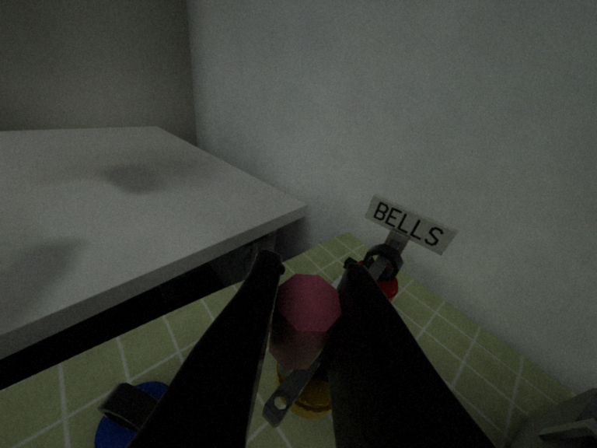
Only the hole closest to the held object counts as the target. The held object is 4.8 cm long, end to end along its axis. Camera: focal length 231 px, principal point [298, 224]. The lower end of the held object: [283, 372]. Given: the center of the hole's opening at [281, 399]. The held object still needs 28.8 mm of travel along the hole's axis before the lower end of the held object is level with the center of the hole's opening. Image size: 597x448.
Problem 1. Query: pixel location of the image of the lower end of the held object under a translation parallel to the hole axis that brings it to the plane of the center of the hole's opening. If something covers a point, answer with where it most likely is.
[274, 402]
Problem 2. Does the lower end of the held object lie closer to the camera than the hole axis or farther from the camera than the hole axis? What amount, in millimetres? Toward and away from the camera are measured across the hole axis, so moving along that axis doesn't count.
2.0 mm closer
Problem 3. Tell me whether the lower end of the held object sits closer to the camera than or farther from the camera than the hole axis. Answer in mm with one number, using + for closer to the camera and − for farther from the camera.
2.0
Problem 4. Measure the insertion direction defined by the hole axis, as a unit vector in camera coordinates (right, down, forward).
[-0.17, 0.81, 0.56]
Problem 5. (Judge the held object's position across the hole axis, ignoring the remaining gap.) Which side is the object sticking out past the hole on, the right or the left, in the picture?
left
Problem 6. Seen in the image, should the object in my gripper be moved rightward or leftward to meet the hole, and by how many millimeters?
Rightward, 2.5 mm
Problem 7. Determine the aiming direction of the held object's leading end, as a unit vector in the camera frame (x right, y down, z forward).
[-0.17, 0.76, 0.63]
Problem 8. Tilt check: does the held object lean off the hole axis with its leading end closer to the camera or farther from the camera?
Farther
